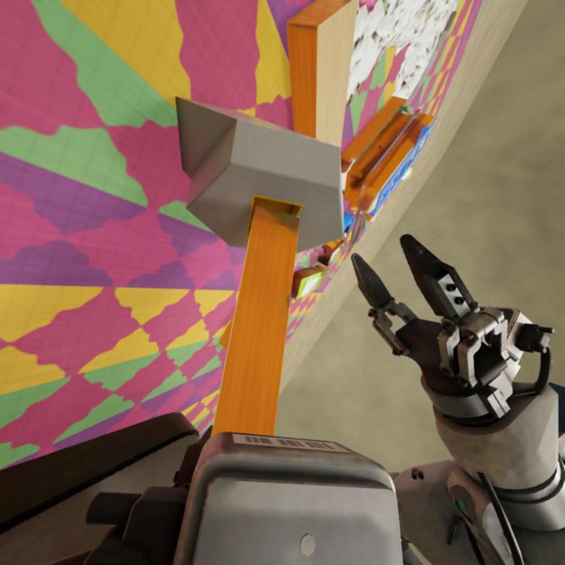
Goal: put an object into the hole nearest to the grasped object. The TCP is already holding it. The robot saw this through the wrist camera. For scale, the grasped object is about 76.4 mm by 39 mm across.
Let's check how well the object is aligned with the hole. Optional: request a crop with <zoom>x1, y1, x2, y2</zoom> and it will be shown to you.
<zoom>80, 140, 430, 490</zoom>
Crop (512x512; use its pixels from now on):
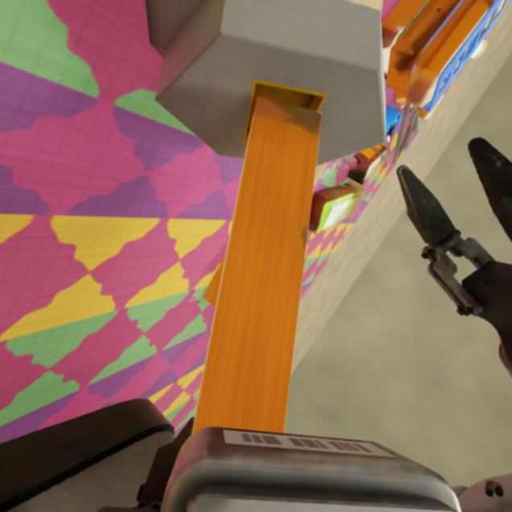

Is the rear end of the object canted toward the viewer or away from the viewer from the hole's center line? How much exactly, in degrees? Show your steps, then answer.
If it were straight, the object would be seen about 61° from end-on
It's seen about 60° from end-on
Its rear end leans 61 - 60 = 1° toward the viewer, so its leading end points away from the viewer
Answer: 1° toward

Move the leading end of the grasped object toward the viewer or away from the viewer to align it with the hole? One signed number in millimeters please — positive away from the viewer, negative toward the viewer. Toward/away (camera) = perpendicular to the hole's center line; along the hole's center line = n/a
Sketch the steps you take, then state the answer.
Leading end at (278, 134), hole at (278, 123)
Gap along the axis ≈ 8.3 mm
Pushed straight in, it lands at (279, 123)
Its miss has a component of 0.1 px toward the viewer
Scale that way ≈ 0.75 px/mm
Offset = 0.1 / 0.75 = 0.1 mm
Answer: 0.1

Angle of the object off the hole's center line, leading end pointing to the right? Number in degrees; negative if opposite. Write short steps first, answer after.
Leading end at (278, 134)
50 mm back along its center line: (267, 202)
If it were straight, that would be at (272, 203)
The difference has a component of 4.8 px to the left
At about 1.56 px/mm, that's 4.8 / 1.56 = 3.1 mm
Its rear end leans asin(3.1 / 50) = 4° that way, so its leading end points to the right
Answer: 4

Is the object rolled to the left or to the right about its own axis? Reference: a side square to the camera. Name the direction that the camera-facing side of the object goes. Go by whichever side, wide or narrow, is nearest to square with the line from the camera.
right

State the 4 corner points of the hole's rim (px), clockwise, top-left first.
(255, 82), (324, 96), (294, 151), (244, 143)

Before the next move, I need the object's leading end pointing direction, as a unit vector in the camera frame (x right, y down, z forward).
[0.13, -0.95, 0.30]

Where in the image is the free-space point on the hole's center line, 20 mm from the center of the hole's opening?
(276, 149)
